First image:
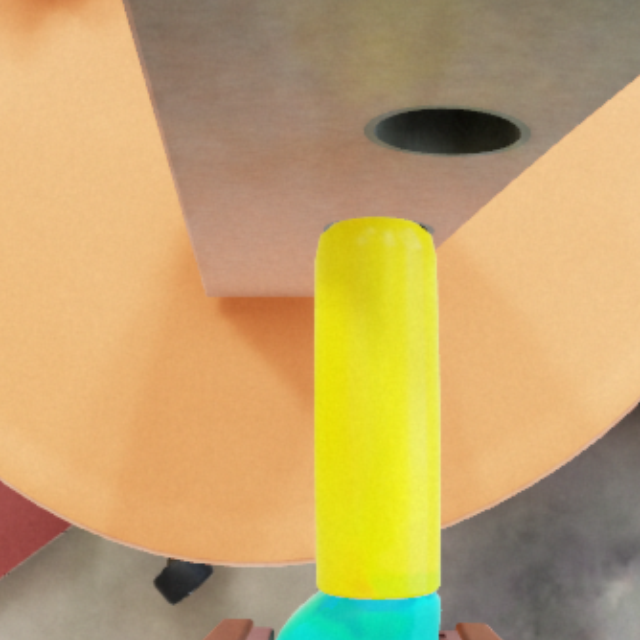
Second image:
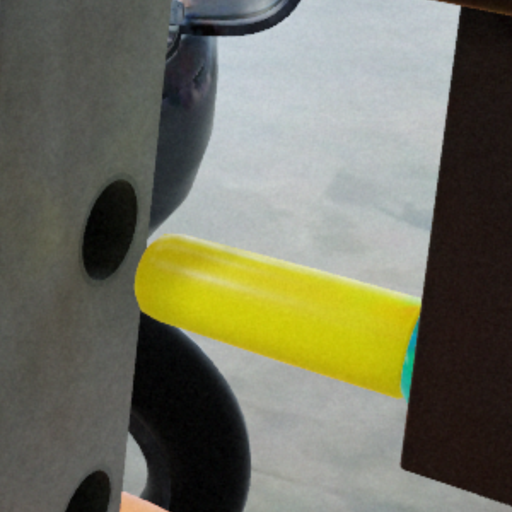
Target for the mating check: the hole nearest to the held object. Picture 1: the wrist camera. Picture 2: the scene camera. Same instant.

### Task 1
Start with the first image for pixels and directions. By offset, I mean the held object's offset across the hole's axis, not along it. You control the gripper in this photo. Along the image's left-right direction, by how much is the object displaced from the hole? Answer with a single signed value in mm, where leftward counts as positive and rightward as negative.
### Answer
+9.3 mm
